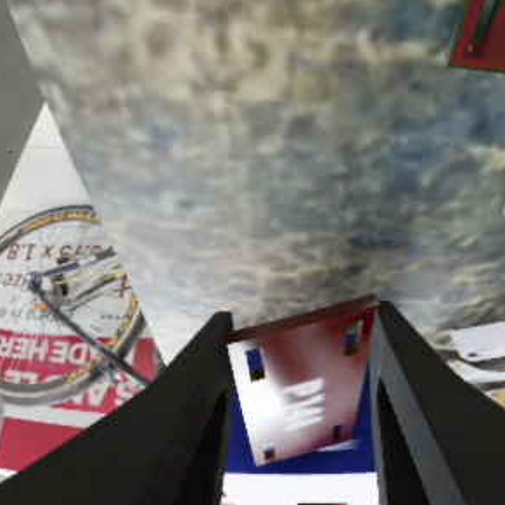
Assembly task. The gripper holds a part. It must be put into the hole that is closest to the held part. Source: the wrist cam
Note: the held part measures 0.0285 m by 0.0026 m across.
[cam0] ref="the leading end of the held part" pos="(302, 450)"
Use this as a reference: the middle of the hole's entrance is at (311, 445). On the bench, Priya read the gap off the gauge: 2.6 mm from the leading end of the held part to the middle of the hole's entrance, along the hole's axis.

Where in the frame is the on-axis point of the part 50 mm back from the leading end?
(302, 385)
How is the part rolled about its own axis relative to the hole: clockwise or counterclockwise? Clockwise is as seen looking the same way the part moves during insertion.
counterclockwise
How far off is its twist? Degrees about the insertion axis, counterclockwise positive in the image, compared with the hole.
+17
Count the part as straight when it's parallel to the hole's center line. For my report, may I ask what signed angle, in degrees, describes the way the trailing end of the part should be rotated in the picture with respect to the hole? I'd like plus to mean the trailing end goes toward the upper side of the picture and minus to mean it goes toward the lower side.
-3°
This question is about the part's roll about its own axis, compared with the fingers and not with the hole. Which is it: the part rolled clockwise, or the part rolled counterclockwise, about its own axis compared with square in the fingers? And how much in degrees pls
counterclockwise, 18°
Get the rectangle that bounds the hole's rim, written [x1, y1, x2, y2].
[262, 438, 360, 450]
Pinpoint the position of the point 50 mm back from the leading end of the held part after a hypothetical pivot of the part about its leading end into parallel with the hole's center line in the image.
(305, 394)
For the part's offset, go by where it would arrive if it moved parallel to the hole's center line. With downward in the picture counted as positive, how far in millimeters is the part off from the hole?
+2.1 mm
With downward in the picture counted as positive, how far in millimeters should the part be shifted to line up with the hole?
-2.1 mm
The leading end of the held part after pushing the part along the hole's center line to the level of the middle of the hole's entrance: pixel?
(302, 452)
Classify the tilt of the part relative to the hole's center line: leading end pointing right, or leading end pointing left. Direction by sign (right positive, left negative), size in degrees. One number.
+1
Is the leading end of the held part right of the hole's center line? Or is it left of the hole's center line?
left
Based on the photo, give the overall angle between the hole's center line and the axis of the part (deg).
3°
